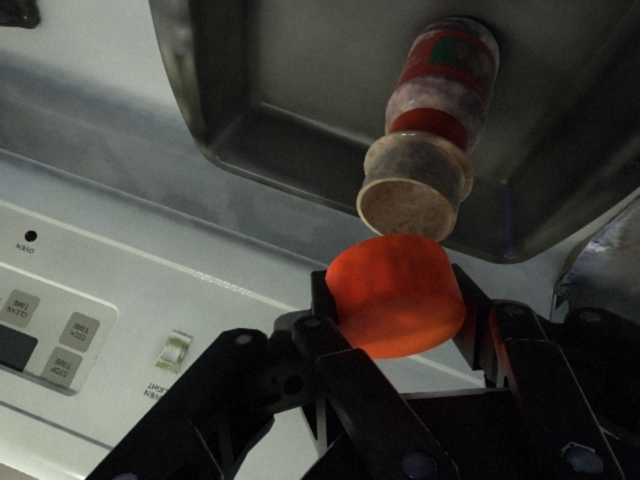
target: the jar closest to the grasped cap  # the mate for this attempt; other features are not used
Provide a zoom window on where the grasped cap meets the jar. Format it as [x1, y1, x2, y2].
[290, 110, 530, 350]
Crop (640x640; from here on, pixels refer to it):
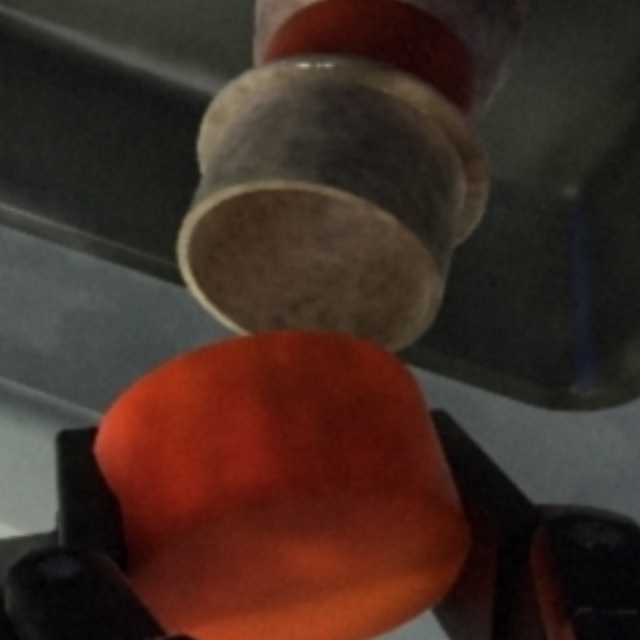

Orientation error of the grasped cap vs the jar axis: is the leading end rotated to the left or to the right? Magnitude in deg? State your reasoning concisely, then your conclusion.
Leading end at x=257, y=435
20 mm back along its center line: x=288, y=569
If it were straight, that would be at x=217, y=566
The difference has a component of 69.0 px to the right
At about 8.32 px/mm, that's 69.0 / 8.32 = 8.3 mm
Its back end leans asin(8.3 / 20) = 25° that way, so its leading end points to the left
Answer: left, 25°

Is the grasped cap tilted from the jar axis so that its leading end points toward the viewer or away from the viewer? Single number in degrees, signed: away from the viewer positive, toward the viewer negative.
+5

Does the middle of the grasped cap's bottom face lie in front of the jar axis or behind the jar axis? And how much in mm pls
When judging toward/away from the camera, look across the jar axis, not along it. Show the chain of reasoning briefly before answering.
Leading end at x=257, y=435, jar at x=304, y=278
Gap along the axis ≈ 28.1 mm
Pushed straight on, it lands at x=305, y=279
Its miss has a component of 0.6 px away from the viewer
Scale that way ≈ 4.49 px/mm
Offset = 0.6 / 4.49 = 0.1 mm
Answer: behind, 0.1 mm

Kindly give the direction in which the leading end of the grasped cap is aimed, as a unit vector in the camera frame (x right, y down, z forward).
[-0.10, -0.77, 0.63]

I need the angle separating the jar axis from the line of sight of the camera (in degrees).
50°

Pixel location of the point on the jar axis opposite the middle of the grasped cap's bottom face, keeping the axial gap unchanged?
x=256, y=434
